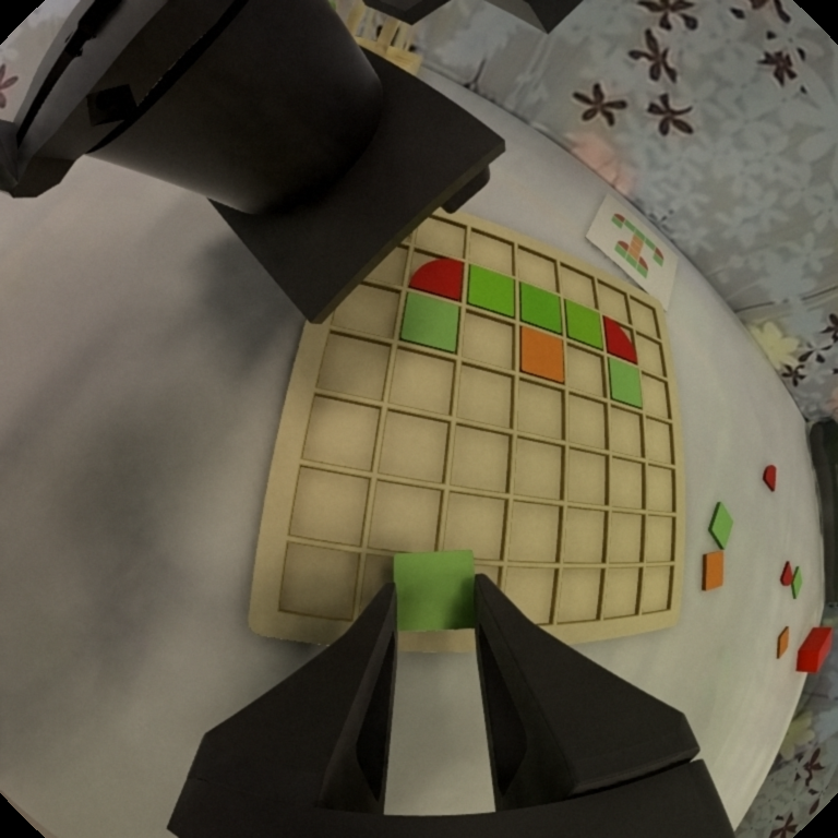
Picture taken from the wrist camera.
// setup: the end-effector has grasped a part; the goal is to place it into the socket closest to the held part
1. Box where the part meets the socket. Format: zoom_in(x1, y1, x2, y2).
zoom_in(320, 500, 510, 690)
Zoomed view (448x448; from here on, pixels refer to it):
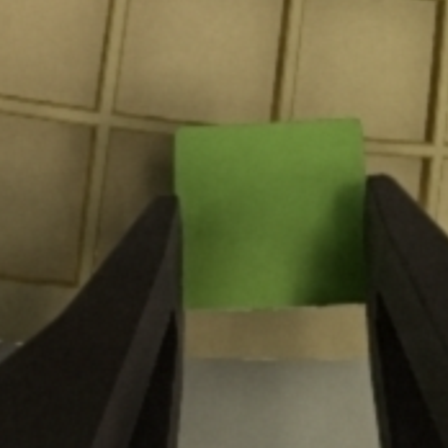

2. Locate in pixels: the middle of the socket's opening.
(185, 217)

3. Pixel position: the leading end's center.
(272, 217)

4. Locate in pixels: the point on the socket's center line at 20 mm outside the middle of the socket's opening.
(219, 240)

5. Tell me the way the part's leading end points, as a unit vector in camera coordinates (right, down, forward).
[0.10, 0.54, 0.83]

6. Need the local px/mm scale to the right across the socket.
6.2

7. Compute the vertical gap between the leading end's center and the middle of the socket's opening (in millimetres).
26.7

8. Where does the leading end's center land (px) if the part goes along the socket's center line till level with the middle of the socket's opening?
(217, 192)

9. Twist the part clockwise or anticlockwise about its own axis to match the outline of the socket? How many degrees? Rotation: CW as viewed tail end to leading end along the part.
7° clockwise

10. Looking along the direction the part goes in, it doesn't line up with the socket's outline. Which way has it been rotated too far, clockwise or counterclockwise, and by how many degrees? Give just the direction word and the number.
counterclockwise 7

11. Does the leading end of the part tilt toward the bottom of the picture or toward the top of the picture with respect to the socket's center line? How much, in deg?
17° down

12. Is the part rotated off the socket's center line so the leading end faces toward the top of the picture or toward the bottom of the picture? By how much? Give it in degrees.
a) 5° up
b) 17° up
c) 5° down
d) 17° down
d

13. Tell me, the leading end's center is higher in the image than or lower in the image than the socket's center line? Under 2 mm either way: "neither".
higher

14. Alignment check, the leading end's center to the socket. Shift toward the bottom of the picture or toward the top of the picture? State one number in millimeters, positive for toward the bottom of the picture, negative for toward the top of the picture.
4.1

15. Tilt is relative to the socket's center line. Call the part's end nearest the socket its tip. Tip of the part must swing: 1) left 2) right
1

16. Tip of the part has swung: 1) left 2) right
2
